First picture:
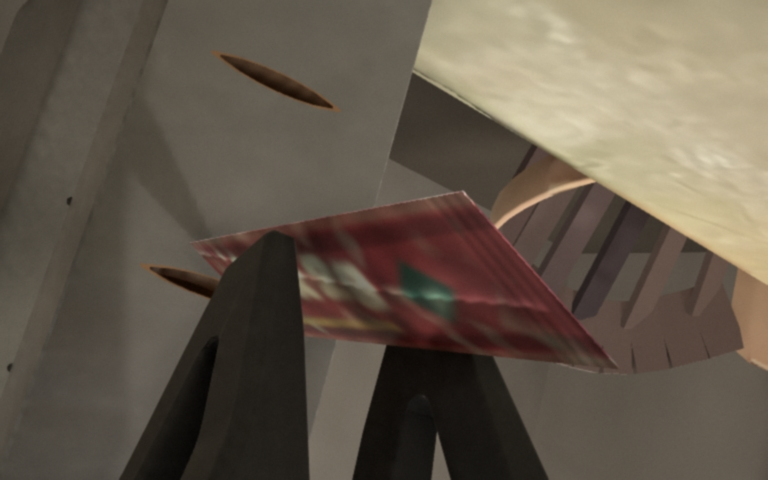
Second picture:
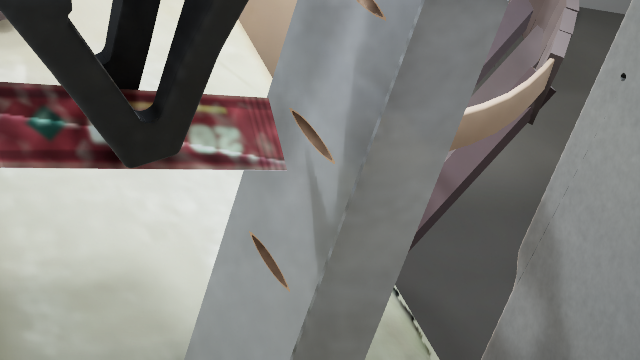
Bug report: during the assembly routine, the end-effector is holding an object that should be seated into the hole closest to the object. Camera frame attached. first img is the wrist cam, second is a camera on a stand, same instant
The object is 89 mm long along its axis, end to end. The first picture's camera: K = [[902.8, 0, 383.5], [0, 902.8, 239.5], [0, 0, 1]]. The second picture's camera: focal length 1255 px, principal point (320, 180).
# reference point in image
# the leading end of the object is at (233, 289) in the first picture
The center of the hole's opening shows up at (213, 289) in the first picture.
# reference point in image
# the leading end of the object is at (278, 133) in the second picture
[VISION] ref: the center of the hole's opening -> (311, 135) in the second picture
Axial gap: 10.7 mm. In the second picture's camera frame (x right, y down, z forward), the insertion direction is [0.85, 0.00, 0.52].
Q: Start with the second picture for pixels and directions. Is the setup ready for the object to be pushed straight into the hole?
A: Yes. It's lined up and straight, so push it straight in.

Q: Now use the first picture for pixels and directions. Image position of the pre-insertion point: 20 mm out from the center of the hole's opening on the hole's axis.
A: (251, 287)

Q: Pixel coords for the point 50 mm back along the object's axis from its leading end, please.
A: (363, 286)

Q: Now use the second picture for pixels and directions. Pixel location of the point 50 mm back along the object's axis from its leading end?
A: (110, 127)

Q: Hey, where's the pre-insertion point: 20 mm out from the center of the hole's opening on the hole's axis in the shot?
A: (249, 133)

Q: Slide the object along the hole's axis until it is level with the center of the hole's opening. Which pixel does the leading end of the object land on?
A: (311, 134)

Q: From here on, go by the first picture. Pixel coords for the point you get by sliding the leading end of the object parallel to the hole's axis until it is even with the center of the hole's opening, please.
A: (214, 289)
